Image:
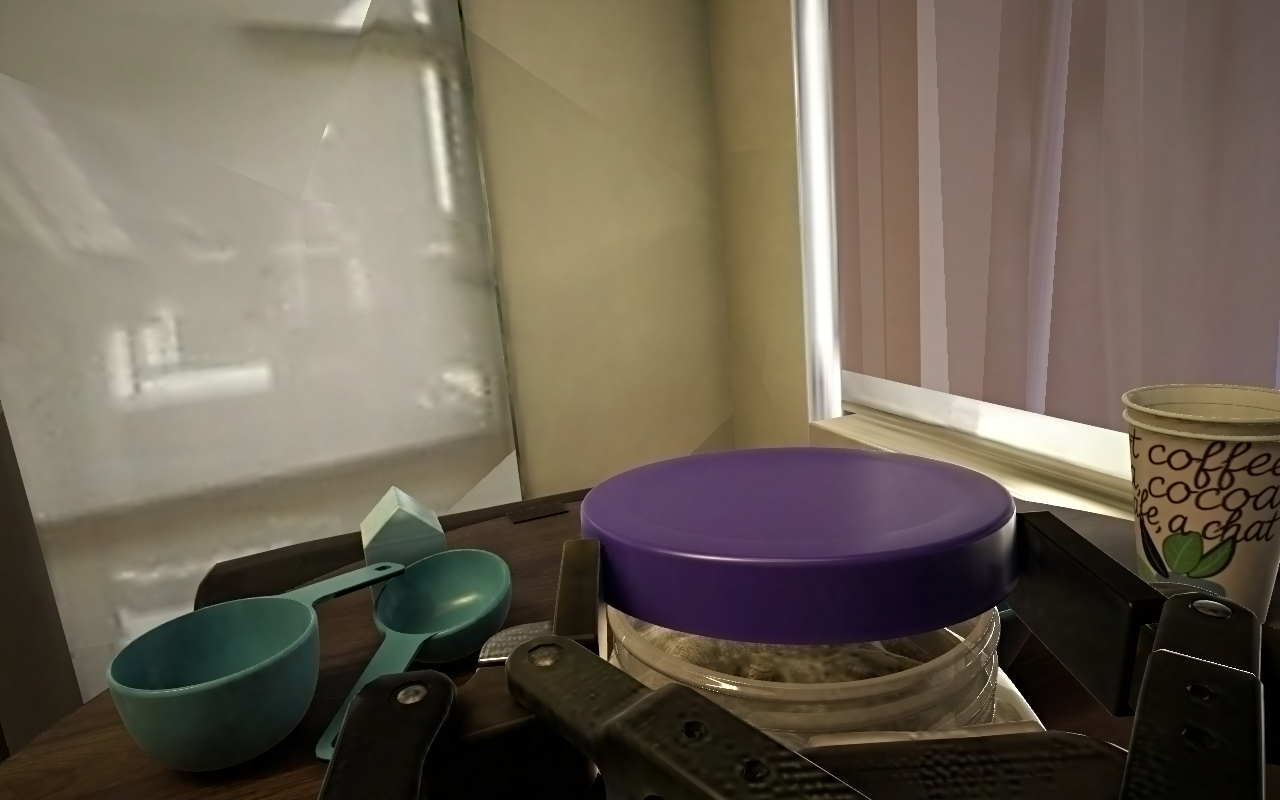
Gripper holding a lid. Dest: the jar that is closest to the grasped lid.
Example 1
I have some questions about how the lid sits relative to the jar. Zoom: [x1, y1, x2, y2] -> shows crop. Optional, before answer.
[410, 130, 1080, 800]
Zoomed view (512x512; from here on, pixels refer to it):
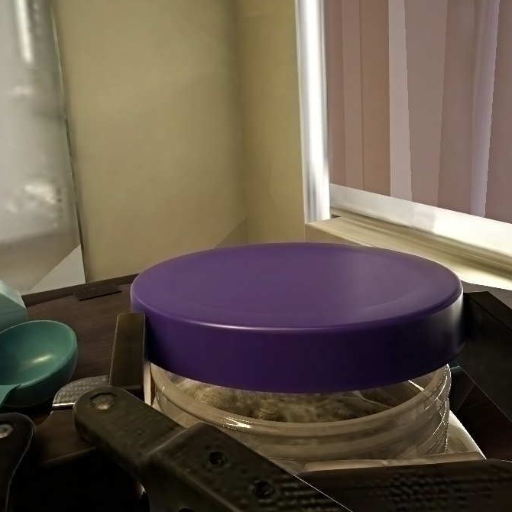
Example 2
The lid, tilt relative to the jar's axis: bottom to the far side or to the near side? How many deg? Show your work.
Bottom at (289, 321)
10 mm back along its center line: (288, 288)
If it were straight, that would be at (288, 289)
The difference has a component of 0.9 px to the far side
At about 1.2 px/mm, that's 0.9 / 1.2 = 0.8 mm
Its tail end leans asin(0.8 / 10) = 5° that way, so its bottom points to the near side
Answer: near side, 5 deg
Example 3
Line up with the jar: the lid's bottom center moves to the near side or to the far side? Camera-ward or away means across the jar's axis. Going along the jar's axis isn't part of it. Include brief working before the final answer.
Bottom at (289, 321), jar at (294, 343)
Gap along the axis ≈ 7.8 mm
Pushed straight on, it lands at (290, 345)
Its miss has a component of 1.9 px to the near side
Scale that way ≈ 1.47 px/mm
Offset = 1.9 / 1.47 = 1.3 mm
Answer: far side
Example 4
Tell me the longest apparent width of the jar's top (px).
293 px
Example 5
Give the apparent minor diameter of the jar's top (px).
132 px
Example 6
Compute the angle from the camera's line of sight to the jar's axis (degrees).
65 deg
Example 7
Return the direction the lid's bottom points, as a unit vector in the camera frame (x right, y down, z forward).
[0.06, 0.99, 0.14]
